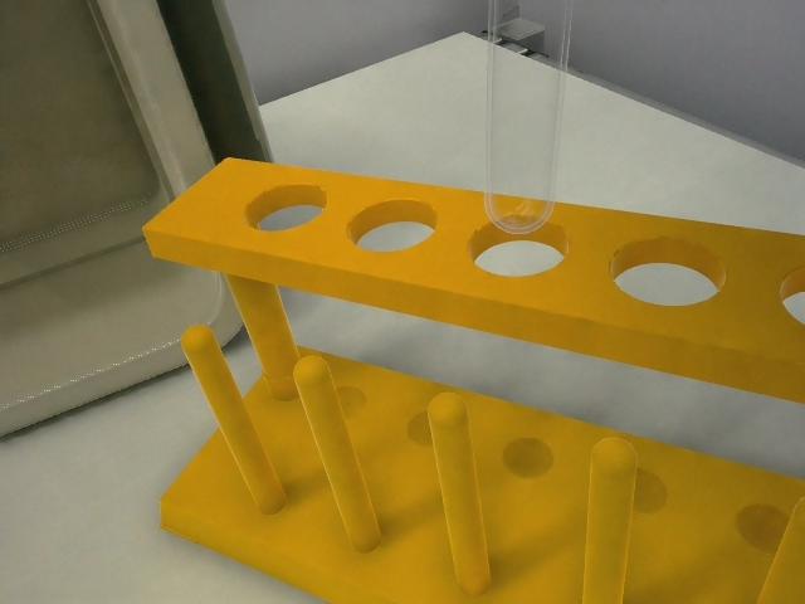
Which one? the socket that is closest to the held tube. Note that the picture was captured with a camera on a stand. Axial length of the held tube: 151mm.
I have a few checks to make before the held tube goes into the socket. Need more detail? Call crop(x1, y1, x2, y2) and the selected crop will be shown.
crop(350, 0, 710, 360)
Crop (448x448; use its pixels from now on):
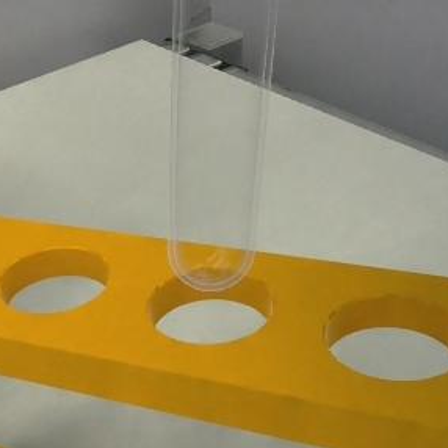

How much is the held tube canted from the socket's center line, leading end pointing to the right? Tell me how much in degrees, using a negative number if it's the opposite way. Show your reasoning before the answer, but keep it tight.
Leading end at (208, 285)
30 mm back along its center line: (218, 119)
If it were straight, that would be at (201, 126)
The difference has a component of 17.3 px to the right
At about 6.52 px/mm, that's 17.3 / 6.52 = 2.7 mm
Its tail end leans asin(2.7 / 30) = 5° that way, so its leading end points to the left
Answer: -5

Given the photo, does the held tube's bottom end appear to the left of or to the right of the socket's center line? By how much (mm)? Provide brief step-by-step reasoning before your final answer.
Leading end at (208, 285), socket at (209, 303)
Gap along the axis ≈ 3.8 mm
Pushed straight in, it lands at (209, 303)
Its miss has a component of 0.1 px to the right
Scale that way ≈ 5.64 px/mm
Offset = 0.1 / 5.64 = 0.0 mm
Answer: 0.0 mm

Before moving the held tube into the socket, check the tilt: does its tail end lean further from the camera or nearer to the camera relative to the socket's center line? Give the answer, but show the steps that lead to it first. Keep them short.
If it were straight, the held tube would be seen about 55° from end-on
It's seen about 60° from end-on
Its tail end leans 60 - 55 = 5° further from the camera, so its leading end points nearer to the camera
Answer: Further

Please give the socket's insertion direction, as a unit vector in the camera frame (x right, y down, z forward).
[0.14, 0.75, 0.64]

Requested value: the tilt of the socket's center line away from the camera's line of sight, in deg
54

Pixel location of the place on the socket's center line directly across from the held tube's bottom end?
(208, 286)

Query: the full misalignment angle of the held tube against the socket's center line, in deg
7
